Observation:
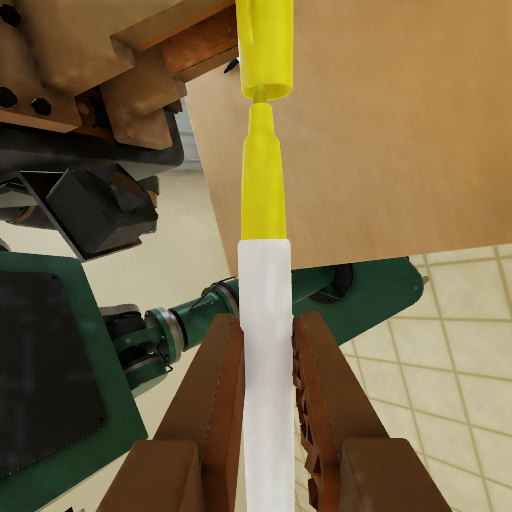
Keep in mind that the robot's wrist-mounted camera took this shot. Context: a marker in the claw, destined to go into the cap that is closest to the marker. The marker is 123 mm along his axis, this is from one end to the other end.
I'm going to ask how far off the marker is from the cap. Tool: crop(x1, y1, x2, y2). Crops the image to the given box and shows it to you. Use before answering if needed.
crop(170, 20, 360, 210)
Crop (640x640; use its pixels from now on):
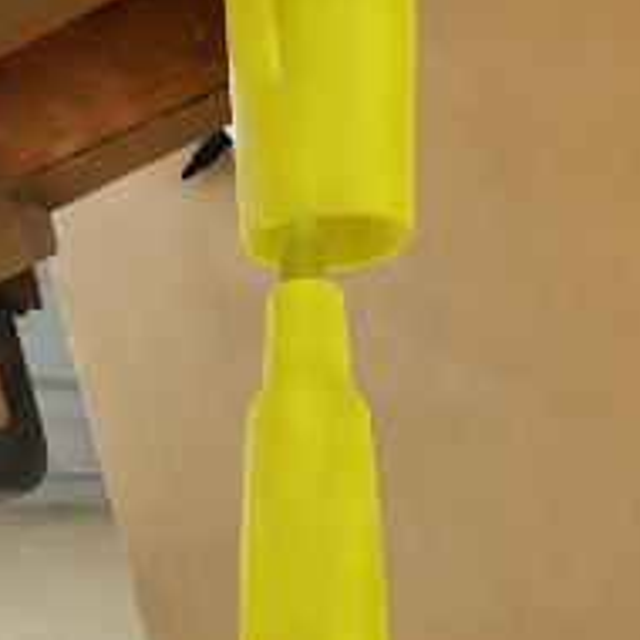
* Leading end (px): (302, 210)
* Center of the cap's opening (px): (326, 243)
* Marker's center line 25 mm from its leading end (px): (312, 580)
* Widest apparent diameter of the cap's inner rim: 150 px
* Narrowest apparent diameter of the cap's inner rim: 52 px
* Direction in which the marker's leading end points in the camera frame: [-0.03, -1.00, -0.01]
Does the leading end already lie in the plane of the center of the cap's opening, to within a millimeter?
Yes
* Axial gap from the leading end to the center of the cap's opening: 0.7 mm
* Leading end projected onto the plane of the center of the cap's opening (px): (302, 198)
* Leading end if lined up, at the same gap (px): (326, 254)
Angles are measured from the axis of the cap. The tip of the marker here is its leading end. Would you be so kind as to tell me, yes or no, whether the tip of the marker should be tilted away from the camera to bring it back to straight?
No
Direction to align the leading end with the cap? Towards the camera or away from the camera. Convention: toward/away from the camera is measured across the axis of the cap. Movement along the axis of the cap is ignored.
Away
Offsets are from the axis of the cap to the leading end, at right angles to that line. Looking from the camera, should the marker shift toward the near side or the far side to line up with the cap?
Far side
